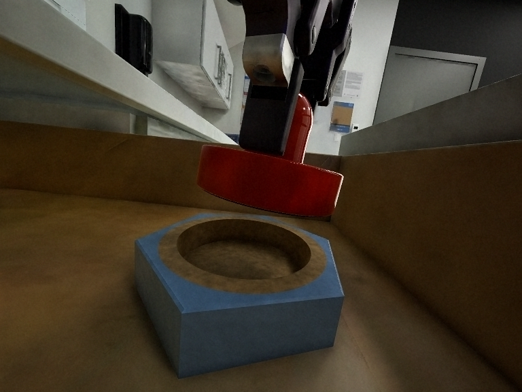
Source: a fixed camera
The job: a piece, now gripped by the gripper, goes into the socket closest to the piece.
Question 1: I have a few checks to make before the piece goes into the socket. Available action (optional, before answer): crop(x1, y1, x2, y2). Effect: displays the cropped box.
crop(150, 30, 440, 320)
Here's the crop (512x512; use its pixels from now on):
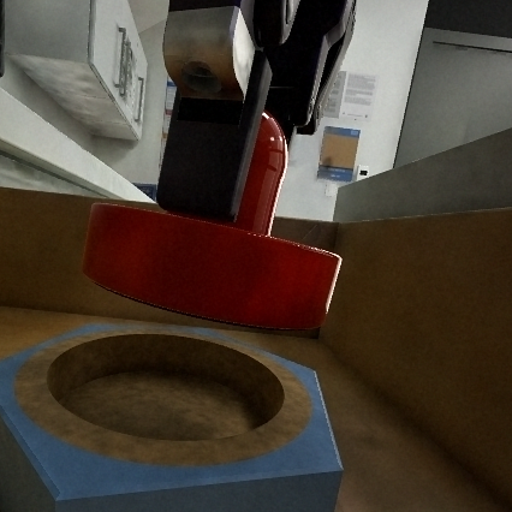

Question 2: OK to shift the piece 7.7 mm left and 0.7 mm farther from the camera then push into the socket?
Not yet. Tilt the piece's rear end 5 degrees left, pivoting on its leading end. Then make that move, and guide it straight in.
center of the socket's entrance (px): (169, 369)
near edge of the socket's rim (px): (155, 439)
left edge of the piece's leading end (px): (87, 268)
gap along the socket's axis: 27.5 mm
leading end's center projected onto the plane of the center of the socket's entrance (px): (192, 373)
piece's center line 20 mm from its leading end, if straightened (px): (210, 229)
